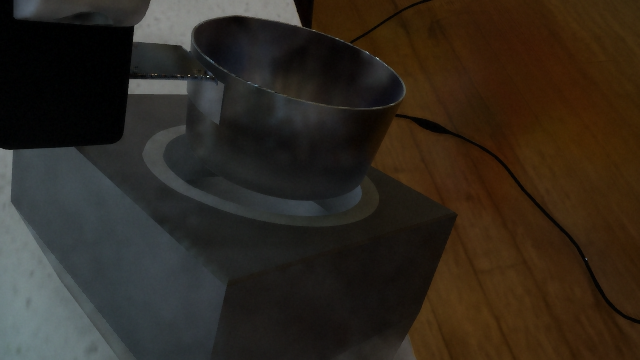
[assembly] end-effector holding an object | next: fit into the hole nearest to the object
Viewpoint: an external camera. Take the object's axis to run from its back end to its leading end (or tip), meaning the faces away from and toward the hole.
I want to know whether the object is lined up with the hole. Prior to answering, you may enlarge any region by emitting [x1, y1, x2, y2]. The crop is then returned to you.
[110, 0, 450, 340]
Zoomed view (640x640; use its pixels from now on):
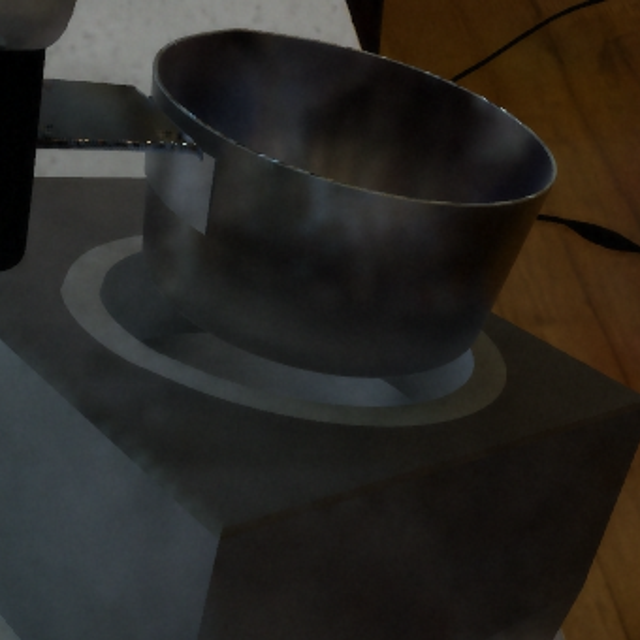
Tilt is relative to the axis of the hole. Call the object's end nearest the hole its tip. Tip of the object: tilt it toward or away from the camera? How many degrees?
Toward, 8.7°
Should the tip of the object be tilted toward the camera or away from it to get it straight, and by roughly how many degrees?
Toward the camera, 8.7°
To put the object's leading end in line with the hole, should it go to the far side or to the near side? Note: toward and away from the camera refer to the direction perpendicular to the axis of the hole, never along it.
Near side
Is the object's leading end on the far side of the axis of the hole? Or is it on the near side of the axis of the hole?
Far side
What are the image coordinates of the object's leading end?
(315, 281)
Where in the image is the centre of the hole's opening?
(292, 314)
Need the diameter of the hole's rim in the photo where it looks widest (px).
380 px
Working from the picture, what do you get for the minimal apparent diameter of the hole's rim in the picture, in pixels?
140 px
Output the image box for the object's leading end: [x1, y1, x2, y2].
[140, 200, 479, 383]
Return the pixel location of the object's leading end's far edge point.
(331, 212)
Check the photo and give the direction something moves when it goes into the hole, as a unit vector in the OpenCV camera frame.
[-0.25, 0.90, 0.36]
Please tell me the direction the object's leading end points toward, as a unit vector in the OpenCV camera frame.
[-0.26, 0.83, 0.50]
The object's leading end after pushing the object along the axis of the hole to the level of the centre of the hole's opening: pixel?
(308, 311)
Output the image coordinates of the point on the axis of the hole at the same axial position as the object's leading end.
(299, 283)
